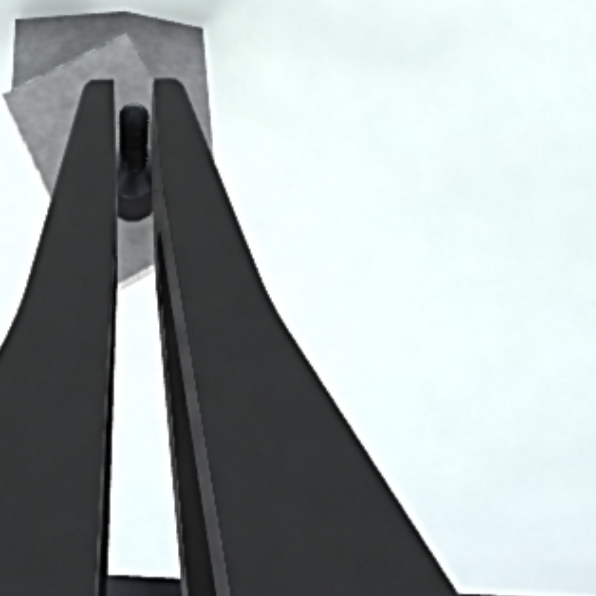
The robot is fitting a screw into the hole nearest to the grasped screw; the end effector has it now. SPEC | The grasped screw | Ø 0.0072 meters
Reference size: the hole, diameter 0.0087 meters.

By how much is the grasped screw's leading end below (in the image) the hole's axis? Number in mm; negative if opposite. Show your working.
Leading end at (132, 171), hole at (132, 193)
Gap along the axis ≈ 34.3 mm
Pushed straight in, it lands at (128, 213)
Its miss has a component of 19.2 px down in the image
Scale that way ≈ 6.45 px/mm
Offset = 19.2 / 6.45 = 3.0 mm
Answer: 3.0

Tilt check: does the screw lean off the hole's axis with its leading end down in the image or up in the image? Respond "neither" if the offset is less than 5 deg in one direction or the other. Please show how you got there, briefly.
Leading end at (132, 171)
10 mm back along its center line: (133, 139)
If it were straight, that would be at (134, 155)
The difference has a component of 16.0 px up in the image
At about 8.4 px/mm, that's 16.0 / 8.4 = 1.9 mm
Its tail end leans asin(1.9 / 10) = 11° that way, so its leading end points down in the image
Answer: down
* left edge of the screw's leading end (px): (104, 171)
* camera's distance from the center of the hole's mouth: 16.6 cm
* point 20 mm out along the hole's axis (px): (134, 169)
